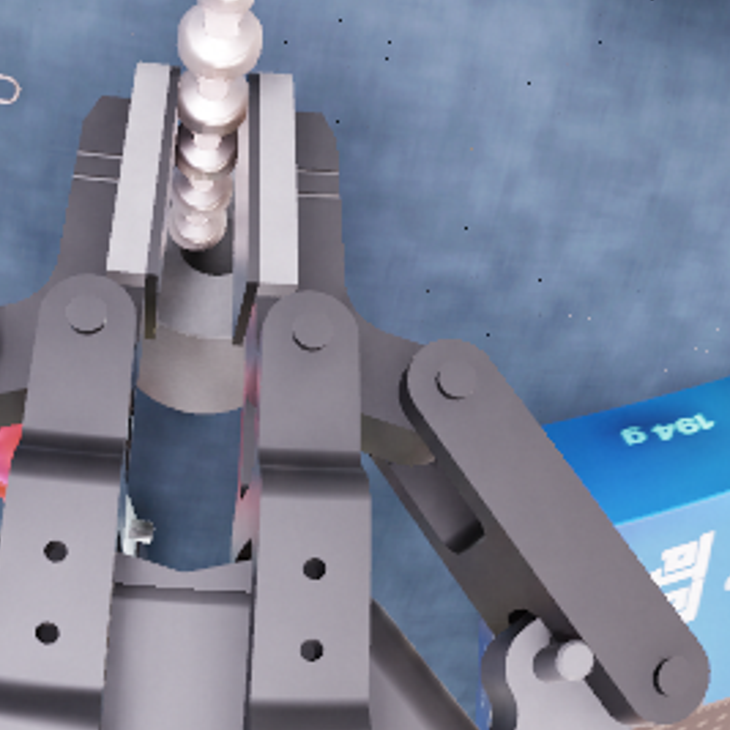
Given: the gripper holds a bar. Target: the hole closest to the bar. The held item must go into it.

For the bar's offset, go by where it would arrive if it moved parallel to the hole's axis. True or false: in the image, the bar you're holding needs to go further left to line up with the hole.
False
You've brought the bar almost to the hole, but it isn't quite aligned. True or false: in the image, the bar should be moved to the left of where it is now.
False
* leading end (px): [196, 225]
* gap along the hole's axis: 4.2 mm
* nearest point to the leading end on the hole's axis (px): [216, 233]
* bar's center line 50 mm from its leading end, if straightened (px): [213, 46]
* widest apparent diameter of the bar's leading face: 57 px
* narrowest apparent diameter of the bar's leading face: 52 px
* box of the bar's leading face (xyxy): [167, 199, 225, 251]
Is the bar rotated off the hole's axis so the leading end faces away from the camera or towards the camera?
away
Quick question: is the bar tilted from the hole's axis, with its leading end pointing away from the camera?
yes
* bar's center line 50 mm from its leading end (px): [212, 97]
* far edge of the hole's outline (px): [218, 216]
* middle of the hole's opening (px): [215, 245]
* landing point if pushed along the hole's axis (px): [195, 236]
